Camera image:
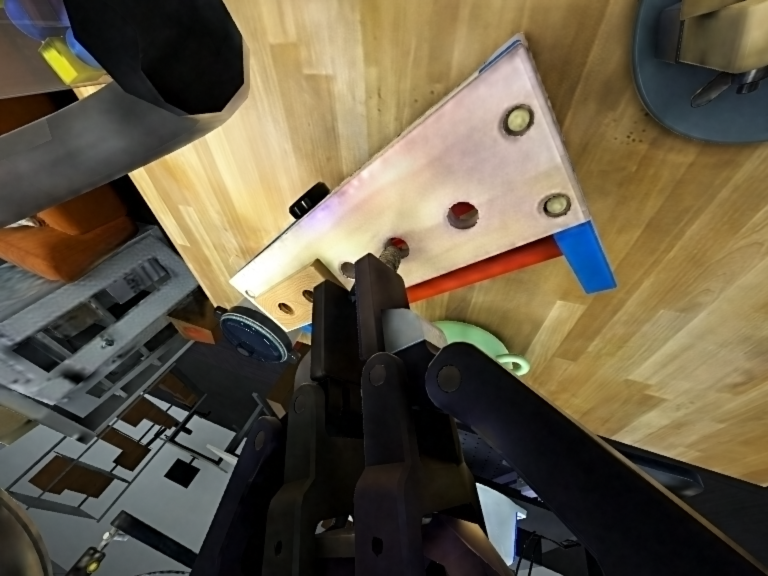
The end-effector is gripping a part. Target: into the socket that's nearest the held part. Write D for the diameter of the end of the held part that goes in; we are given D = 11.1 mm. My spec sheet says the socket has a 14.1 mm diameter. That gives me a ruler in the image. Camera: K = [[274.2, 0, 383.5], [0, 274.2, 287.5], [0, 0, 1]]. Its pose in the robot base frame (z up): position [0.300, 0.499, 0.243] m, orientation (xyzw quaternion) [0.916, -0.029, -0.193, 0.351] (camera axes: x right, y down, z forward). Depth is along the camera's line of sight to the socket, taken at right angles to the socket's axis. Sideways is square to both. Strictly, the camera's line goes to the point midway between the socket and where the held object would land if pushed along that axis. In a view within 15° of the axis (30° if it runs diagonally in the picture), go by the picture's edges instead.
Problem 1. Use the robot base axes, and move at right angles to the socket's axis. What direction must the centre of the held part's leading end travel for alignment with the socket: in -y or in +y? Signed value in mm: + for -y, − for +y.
0
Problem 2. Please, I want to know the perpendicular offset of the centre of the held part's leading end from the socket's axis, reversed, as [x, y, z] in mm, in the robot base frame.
[0.6, -0.4, 0.0]
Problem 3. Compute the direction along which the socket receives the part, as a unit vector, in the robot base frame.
[0.00, 0.00, -1.00]
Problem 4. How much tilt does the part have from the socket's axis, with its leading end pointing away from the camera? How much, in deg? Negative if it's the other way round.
+15
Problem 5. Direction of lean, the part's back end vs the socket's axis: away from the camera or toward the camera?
toward
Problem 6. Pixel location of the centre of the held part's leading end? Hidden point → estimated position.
(393, 252)
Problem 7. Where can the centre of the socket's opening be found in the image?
(396, 248)
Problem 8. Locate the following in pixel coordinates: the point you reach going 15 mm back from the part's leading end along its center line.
(388, 263)
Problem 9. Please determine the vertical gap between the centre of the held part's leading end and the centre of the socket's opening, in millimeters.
4 mm
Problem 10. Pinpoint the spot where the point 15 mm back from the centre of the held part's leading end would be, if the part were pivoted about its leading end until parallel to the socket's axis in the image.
(384, 268)
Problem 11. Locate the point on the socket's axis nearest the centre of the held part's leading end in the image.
(394, 252)
